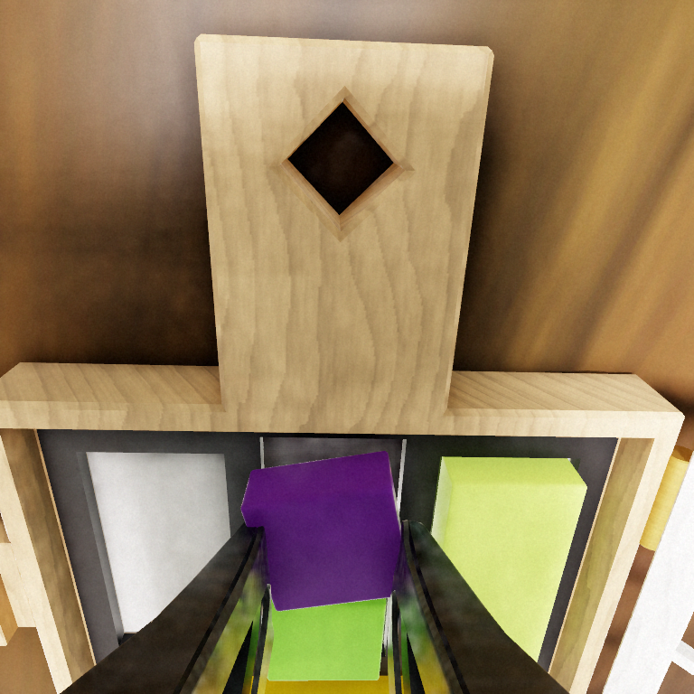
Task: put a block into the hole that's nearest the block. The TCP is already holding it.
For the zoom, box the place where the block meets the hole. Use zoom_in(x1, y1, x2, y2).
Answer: zoom_in(250, 360, 530, 640)
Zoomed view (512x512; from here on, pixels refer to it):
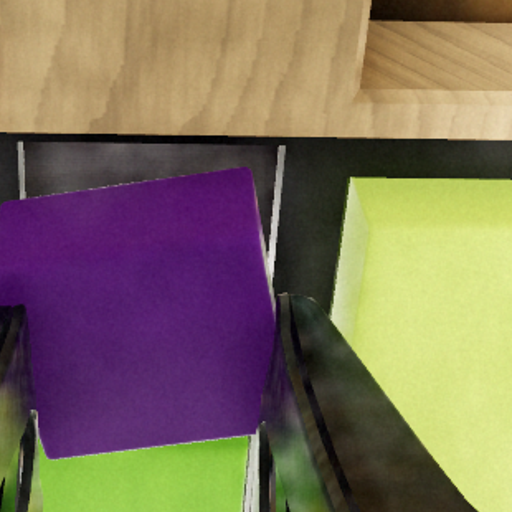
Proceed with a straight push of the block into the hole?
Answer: Not yet. Twist the block 12° clockwise, as seen from its back end. Then guide it straight in.
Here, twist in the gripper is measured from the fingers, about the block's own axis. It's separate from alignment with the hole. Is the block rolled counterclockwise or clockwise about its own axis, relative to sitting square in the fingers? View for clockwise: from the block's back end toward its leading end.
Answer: Counterclockwise
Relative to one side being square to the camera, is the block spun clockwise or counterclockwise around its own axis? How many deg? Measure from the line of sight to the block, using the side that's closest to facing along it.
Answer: Counterclockwise, 13°
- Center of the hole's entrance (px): (149, 249)
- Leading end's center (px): (148, 278)
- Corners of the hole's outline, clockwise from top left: (16, 140), (286, 144), (266, 346), (25, 344)
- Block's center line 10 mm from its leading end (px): (145, 348)
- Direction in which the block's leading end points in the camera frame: [0.00, -0.42, 0.91]
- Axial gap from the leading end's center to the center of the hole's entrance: 5 mm
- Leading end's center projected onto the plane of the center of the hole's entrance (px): (148, 249)
